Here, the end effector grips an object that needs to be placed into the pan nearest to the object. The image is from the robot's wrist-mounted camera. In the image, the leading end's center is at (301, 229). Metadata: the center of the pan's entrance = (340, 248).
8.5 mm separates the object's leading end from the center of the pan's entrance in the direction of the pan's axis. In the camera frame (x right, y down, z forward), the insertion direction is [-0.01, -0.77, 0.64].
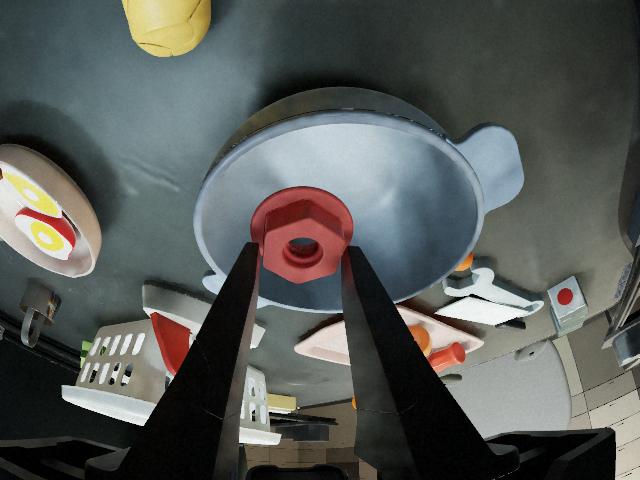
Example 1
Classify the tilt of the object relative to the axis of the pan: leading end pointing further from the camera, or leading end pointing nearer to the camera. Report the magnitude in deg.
further, 11°
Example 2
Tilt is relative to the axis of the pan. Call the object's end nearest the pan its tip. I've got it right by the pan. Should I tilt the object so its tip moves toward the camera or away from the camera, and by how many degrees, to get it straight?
Tip toward the camera, 11°
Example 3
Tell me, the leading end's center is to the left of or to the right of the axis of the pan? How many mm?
left, 14.2 mm
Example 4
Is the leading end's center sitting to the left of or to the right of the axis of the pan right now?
left
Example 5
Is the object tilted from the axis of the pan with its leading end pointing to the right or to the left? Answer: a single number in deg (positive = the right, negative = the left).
-3
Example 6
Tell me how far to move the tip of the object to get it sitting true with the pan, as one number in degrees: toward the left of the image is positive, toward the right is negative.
-3°
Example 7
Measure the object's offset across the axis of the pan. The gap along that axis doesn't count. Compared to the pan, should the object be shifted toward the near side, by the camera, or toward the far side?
Toward the far side, 21.6 mm.
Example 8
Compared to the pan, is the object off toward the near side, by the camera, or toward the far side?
Toward the near side, 21.6 mm.
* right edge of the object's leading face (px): (352, 226)
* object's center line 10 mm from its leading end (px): (302, 249)
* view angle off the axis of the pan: 52°
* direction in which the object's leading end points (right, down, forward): [-0.07, -0.63, 0.77]
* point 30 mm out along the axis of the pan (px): (345, 315)
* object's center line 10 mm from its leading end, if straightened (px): (301, 253)
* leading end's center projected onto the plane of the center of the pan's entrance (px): (302, 211)
